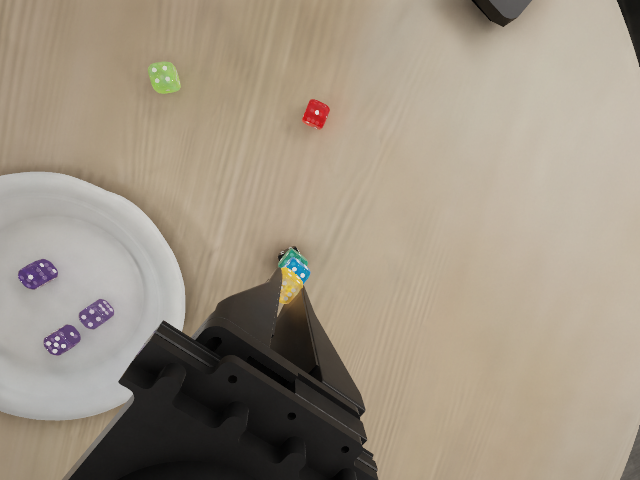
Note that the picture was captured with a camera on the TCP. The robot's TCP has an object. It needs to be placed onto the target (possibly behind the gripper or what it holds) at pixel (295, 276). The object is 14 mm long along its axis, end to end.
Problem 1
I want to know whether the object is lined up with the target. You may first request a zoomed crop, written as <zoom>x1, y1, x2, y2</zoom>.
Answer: <zoom>230, 230, 330, 330</zoom>
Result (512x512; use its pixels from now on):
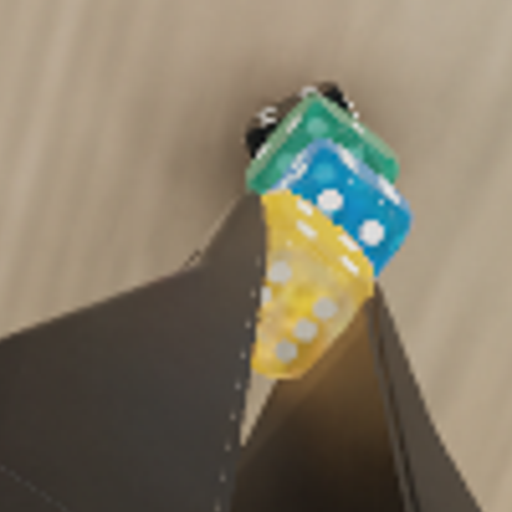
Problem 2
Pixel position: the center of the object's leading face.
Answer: [282, 258]
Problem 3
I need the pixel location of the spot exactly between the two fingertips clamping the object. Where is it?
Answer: [283, 285]
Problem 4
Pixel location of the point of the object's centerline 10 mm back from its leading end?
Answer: [282, 295]
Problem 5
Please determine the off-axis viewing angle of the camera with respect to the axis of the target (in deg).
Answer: 15°
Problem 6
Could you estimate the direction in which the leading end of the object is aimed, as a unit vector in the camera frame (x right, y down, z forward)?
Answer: [-0.09, -0.27, 0.96]
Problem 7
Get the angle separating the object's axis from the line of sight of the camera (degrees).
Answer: 22°
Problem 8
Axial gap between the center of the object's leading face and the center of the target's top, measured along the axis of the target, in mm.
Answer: Can't tell exactly when looking along the axis: roughly 5 to 26 mm. A look from the side would help.
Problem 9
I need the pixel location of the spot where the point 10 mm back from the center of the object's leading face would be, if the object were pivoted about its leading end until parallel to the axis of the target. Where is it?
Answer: [285, 284]
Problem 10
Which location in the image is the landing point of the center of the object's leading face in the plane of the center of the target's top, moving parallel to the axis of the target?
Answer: [280, 239]
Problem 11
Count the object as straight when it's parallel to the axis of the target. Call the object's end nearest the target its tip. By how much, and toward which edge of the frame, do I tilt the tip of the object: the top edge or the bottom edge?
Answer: 7° toward the bottom edge
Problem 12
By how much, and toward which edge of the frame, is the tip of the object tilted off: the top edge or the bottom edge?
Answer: 7° toward the top edge
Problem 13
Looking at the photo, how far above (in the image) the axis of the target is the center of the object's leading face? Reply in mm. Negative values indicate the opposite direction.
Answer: 0
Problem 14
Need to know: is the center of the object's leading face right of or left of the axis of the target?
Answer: left
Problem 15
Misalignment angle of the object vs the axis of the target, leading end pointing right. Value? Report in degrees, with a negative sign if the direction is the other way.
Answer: 2
